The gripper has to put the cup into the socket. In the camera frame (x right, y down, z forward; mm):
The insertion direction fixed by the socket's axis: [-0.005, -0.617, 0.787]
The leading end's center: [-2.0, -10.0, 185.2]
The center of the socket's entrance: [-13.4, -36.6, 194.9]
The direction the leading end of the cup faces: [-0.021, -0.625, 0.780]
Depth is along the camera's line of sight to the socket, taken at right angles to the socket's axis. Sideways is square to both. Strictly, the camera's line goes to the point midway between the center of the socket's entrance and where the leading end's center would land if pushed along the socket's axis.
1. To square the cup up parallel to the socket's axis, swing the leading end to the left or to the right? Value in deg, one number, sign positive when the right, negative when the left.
1
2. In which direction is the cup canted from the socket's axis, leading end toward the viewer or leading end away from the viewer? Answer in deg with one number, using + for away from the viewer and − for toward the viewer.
-1
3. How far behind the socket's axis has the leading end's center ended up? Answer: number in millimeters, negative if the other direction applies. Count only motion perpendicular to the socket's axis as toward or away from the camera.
14.1
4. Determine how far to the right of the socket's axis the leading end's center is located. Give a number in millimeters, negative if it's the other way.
12.4
